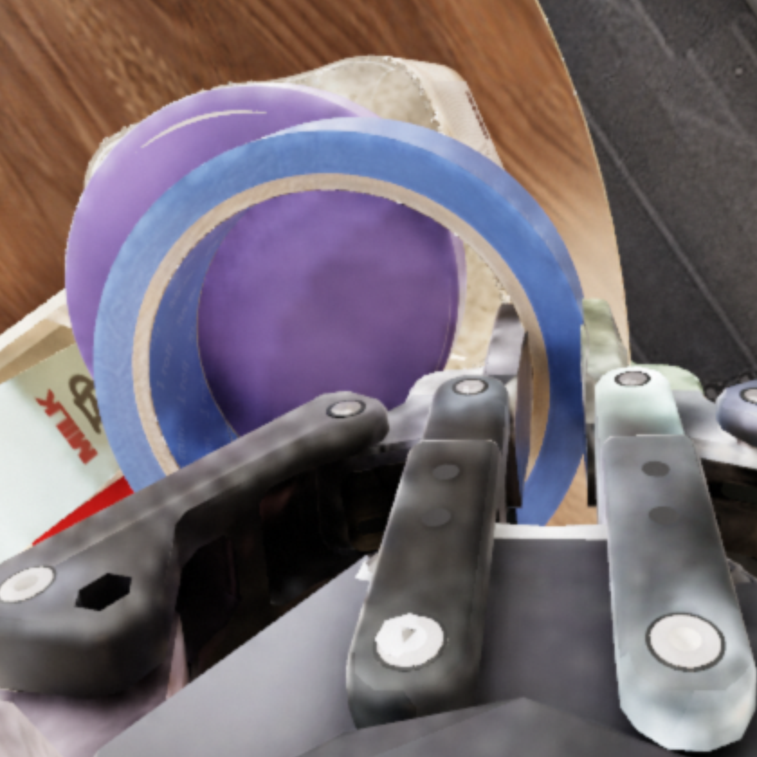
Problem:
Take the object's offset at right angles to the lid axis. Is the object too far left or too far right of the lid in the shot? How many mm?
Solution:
Right, 26.2 mm
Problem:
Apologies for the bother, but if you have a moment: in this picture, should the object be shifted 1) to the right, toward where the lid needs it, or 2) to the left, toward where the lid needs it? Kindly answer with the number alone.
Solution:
2
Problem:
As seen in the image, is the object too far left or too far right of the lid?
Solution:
Too far right
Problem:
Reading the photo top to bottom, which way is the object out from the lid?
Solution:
Toward the bottom
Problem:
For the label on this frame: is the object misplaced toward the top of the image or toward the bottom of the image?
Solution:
Bottom
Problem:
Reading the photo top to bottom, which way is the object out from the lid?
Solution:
Toward the bottom
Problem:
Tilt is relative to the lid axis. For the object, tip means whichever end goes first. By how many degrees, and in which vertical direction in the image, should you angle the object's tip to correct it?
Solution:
4° down
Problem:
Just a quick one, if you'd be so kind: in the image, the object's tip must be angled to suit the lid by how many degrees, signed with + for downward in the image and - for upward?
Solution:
+4°
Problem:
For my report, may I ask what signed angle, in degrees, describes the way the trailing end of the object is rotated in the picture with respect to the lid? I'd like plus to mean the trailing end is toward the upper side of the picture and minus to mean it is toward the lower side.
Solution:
-4°
